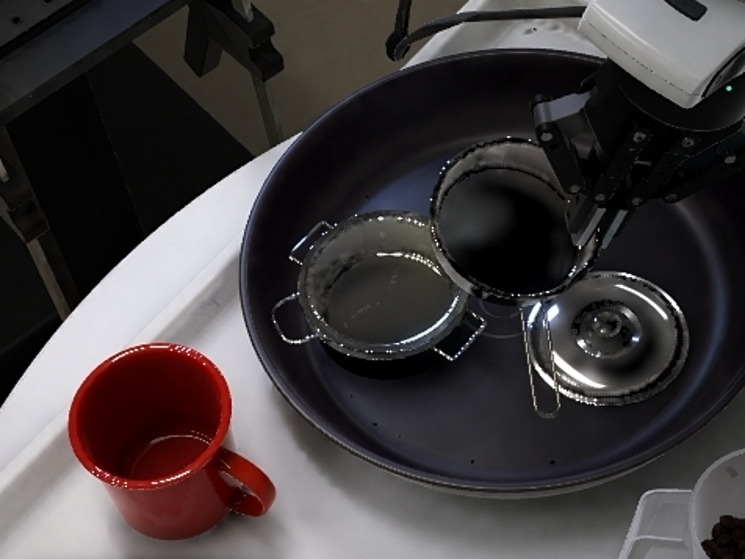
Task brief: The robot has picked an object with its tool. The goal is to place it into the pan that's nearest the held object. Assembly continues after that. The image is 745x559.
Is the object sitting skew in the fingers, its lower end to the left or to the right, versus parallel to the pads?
right
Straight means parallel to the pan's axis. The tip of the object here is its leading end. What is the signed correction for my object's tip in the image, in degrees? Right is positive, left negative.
15°
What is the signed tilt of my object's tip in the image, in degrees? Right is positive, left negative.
-15°
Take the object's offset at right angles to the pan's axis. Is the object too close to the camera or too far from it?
Too close
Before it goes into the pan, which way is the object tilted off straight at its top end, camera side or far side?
Camera side
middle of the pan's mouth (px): [504, 249]
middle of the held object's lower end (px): [506, 234]
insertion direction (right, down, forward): [0.16, 0.56, 0.81]
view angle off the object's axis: 27°
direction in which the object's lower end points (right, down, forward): [-0.09, 0.36, 0.93]
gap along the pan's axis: 18.0 mm
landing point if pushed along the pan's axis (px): [507, 252]
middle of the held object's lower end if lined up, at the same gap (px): [503, 230]
